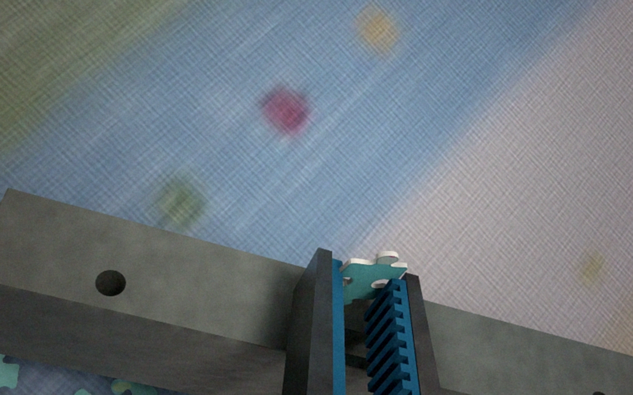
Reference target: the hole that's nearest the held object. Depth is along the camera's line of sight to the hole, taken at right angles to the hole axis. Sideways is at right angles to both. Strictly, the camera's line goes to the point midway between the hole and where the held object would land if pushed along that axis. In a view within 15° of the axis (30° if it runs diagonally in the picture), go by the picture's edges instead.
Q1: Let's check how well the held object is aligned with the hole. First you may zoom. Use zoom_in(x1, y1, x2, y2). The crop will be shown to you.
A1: zoom_in(240, 125, 510, 395)
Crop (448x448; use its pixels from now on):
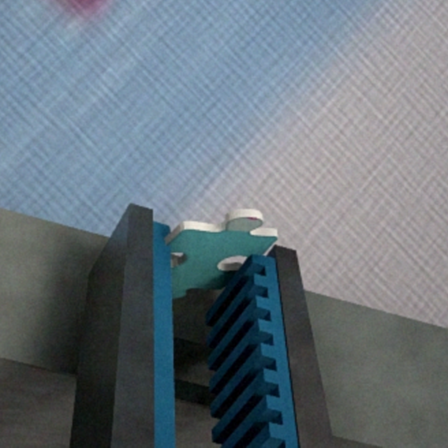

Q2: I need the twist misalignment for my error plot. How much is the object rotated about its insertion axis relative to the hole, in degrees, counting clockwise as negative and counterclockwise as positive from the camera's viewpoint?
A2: 12°

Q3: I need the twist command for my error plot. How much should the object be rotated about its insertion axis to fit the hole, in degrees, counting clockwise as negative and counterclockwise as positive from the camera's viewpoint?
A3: -12°

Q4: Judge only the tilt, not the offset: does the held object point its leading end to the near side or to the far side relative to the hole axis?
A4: far side

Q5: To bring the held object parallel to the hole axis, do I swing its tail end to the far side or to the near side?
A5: far side

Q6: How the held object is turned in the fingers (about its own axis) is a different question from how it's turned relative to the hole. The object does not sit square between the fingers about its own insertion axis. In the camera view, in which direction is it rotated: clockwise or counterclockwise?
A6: Counterclockwise

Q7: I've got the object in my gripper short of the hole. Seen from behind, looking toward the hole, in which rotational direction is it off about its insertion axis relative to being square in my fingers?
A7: Counter-clockwise

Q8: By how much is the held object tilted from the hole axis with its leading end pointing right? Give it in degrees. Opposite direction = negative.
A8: -3

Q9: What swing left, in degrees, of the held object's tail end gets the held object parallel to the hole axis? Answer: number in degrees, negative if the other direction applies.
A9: 3

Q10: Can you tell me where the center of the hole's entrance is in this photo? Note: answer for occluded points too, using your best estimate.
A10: (233,371)

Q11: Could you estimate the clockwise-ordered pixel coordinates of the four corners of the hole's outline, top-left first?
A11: (171,335), (294,366), (295,407), (168,377)

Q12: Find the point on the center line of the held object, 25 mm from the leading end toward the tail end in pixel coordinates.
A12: (234,226)

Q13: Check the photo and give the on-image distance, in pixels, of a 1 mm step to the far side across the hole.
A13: 5.2

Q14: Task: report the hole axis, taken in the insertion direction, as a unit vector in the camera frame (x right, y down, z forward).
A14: [-0.35, 0.57, 0.74]

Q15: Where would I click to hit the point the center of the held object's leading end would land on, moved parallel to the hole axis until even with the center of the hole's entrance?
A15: (155,305)

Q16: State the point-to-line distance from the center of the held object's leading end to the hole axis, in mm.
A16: 16 mm

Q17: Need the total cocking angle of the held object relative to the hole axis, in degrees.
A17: 4°
